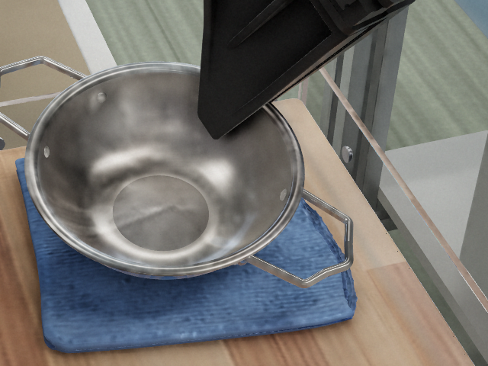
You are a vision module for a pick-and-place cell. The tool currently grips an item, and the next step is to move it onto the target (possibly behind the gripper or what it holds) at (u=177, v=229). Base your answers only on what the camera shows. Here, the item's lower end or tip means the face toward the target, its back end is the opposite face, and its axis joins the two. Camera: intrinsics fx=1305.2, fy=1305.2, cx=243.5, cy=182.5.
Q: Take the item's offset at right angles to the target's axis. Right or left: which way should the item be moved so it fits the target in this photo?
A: right
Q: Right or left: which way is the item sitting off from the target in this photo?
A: left
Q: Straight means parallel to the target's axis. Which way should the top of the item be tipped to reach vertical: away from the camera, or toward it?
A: away
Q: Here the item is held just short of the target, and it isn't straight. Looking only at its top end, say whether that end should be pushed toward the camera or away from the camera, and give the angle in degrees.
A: Away from the camera, 9°
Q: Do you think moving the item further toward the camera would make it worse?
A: Yes
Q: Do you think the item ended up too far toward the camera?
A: Yes
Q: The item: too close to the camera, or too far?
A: Too close
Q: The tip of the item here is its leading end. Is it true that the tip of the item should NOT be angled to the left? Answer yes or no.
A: yes
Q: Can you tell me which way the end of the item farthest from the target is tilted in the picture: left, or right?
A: Right
